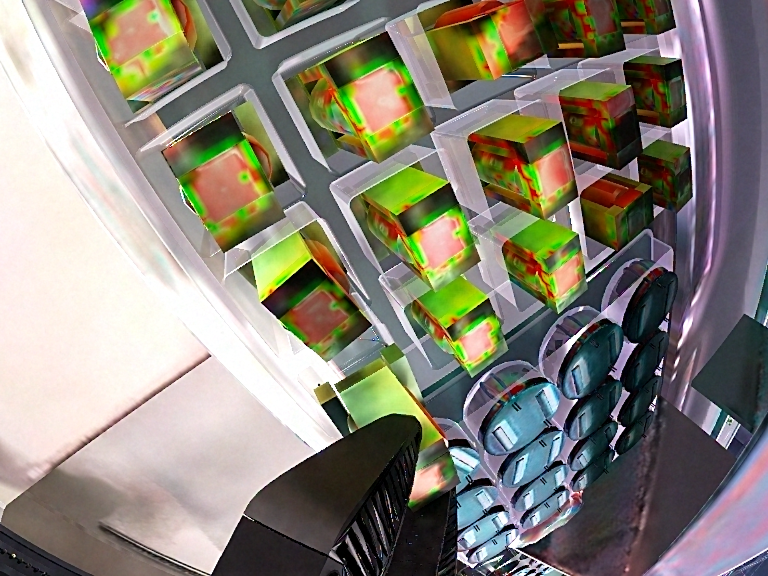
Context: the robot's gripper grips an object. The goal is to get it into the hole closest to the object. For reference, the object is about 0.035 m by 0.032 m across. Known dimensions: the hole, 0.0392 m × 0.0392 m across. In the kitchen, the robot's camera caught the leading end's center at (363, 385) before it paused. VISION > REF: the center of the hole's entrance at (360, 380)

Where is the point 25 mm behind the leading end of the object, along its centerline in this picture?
(390, 425)
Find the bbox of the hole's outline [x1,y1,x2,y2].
[294, 320, 418, 430]
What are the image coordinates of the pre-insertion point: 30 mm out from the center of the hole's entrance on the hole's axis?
(388, 430)
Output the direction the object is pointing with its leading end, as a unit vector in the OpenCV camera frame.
[-0.42, -0.40, 0.82]
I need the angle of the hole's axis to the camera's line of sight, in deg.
43.2
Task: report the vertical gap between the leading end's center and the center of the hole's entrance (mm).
3.4
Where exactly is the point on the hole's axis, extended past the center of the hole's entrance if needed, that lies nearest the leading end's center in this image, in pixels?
(363, 385)
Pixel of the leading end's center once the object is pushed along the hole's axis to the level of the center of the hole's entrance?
(360, 380)
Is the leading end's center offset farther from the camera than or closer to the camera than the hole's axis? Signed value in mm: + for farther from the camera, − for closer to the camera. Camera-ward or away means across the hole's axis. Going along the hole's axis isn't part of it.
0.0
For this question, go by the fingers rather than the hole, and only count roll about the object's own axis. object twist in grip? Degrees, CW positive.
+5.8°
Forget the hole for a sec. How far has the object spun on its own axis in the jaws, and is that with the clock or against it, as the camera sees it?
5.8 degrees with the clock
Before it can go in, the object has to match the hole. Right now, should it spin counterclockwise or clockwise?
counterclockwise
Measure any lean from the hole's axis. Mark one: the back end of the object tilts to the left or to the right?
right
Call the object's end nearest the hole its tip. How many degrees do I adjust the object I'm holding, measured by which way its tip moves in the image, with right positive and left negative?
3.3°
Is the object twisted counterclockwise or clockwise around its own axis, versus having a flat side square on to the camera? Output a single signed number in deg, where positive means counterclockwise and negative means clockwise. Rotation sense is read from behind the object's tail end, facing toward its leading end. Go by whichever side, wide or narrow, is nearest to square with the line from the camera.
-3.0
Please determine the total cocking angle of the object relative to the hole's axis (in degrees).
3.3
